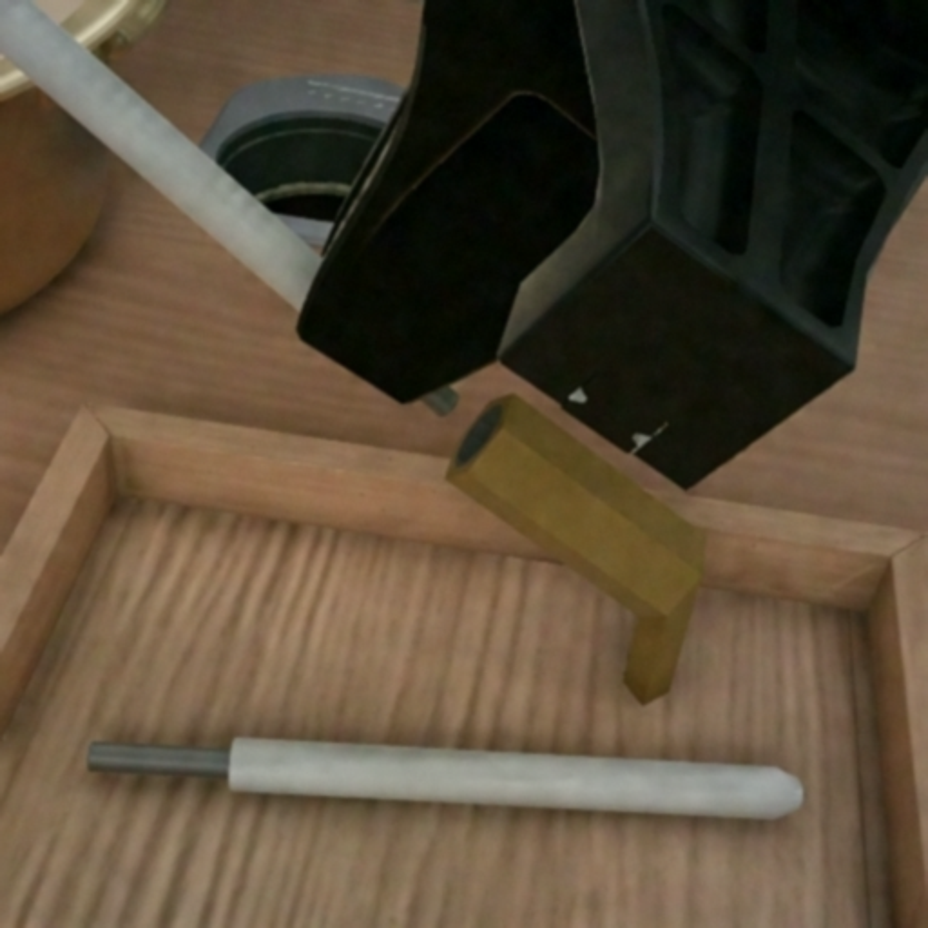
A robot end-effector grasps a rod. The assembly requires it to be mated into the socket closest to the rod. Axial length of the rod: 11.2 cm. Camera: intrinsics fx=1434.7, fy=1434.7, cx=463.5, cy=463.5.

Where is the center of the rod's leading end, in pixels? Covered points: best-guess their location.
[450, 406]
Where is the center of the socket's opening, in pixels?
[478, 435]
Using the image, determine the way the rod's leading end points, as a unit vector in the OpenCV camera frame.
[0.71, 0.61, 0.34]
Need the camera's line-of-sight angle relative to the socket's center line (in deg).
73.9
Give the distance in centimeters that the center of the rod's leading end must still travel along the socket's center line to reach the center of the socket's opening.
0.60 cm
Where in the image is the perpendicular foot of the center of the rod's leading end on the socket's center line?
[448, 413]
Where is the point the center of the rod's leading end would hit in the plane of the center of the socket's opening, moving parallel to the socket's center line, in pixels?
[479, 428]
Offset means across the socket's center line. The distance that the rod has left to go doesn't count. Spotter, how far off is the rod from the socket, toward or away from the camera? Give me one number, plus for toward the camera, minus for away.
-1.7 mm
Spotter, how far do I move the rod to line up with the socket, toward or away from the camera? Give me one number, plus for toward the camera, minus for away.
+1.7 mm
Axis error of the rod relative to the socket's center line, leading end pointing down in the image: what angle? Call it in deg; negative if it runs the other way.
4.8
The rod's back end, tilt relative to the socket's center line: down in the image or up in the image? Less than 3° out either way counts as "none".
Up
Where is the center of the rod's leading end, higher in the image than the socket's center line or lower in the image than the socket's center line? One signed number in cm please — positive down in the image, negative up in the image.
-0.11
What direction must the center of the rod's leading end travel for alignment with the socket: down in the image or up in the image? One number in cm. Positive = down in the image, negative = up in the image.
0.11
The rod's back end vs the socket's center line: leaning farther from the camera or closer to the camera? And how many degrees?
3.6° closer
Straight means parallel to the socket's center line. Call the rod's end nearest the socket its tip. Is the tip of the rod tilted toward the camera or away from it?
away
